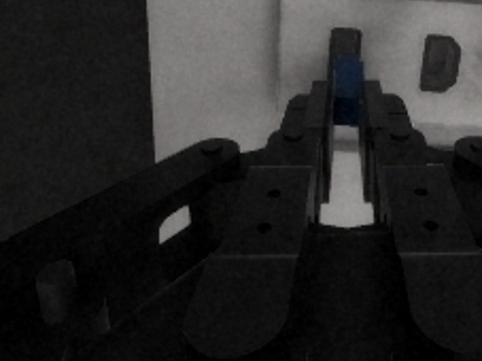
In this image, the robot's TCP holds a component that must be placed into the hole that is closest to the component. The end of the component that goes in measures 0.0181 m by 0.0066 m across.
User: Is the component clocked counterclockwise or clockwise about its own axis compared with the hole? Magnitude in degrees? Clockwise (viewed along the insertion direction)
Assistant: 2 degrees clockwise
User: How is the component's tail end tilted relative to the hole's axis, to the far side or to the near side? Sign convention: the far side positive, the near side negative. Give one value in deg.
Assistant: 0
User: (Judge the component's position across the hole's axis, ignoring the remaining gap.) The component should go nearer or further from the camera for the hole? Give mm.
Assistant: Nearer, 3.2 mm.
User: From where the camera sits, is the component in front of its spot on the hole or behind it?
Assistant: behind
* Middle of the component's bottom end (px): (345, 76)
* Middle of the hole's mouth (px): (344, 58)
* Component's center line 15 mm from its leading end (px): (346, 94)
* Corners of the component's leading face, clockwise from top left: (339, 52), (357, 53), (351, 99), (333, 97)
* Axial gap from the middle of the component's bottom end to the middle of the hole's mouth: 9.2 mm
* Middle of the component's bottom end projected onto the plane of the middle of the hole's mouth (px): (345, 66)
